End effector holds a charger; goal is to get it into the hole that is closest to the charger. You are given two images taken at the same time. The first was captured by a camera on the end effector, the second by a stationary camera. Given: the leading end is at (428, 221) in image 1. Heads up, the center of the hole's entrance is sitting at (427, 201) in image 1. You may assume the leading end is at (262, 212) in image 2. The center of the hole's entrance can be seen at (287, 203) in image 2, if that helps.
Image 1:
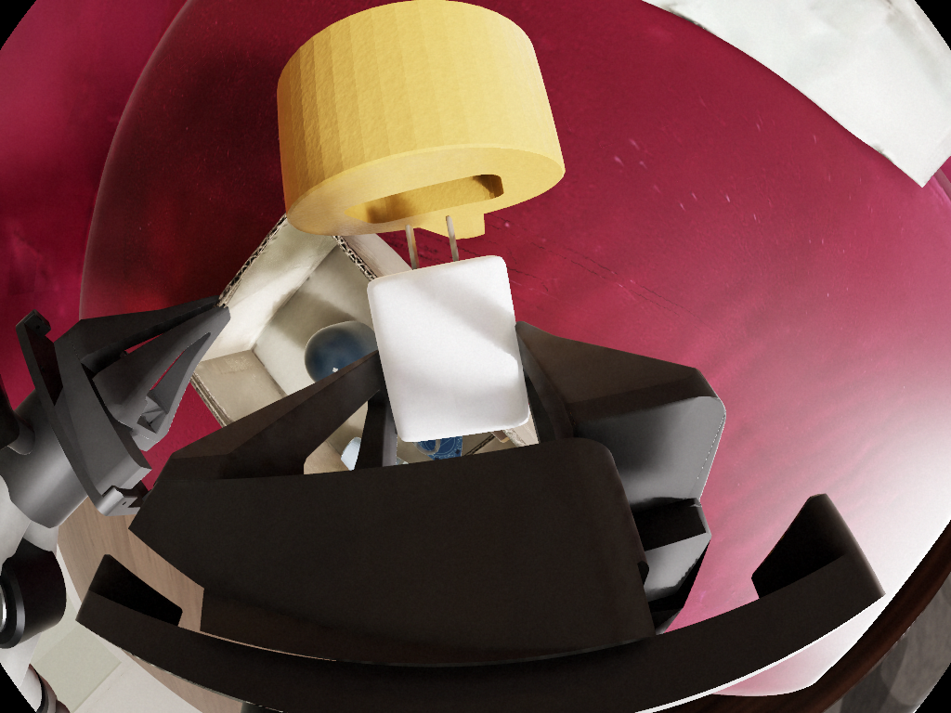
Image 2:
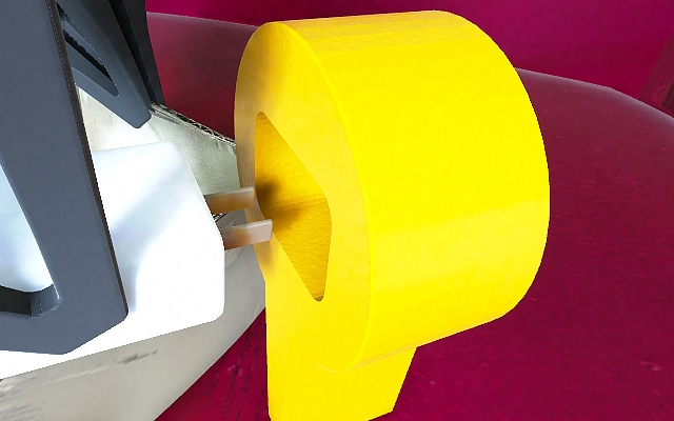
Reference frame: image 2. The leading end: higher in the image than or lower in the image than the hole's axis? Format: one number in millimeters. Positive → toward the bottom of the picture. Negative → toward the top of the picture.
1
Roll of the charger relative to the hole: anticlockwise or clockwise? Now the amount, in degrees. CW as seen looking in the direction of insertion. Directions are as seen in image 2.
4° clockwise
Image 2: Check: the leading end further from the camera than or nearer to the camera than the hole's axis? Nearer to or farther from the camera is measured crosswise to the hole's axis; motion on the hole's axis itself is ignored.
Further
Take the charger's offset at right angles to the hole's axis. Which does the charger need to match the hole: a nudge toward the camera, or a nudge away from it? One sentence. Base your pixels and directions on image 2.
It needs a nudge toward the camera.
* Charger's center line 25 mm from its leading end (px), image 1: (442, 300)
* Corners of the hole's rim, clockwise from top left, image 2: (255, 101), (334, 205), (322, 314), (254, 201)
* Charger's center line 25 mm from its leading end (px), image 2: (157, 234)
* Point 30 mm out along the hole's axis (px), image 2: (161, 229)
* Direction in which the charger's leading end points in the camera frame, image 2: [0.89, -0.19, 0.40]
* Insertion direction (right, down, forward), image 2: [0.89, -0.20, 0.40]
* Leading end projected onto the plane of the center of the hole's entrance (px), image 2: (285, 207)
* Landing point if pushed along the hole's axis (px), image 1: (425, 203)
